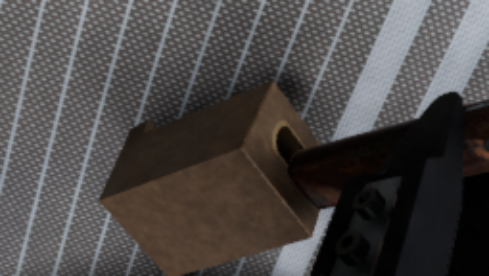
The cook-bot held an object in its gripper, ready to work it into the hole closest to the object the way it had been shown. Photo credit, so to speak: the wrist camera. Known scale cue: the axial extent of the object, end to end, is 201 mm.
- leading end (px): (305, 180)
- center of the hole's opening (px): (296, 156)
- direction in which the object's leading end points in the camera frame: [-0.72, 0.33, 0.61]
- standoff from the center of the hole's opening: 1 mm
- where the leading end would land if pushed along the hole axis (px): (303, 181)
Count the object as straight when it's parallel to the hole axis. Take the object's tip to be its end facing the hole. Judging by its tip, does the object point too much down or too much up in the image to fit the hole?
up
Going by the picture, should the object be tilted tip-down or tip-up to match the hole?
tip-down
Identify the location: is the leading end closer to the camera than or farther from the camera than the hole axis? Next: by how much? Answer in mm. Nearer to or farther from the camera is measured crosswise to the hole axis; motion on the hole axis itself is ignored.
1 mm closer
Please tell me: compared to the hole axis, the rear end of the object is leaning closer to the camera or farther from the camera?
closer
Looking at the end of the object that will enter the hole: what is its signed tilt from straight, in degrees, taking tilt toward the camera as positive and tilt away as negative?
-12°
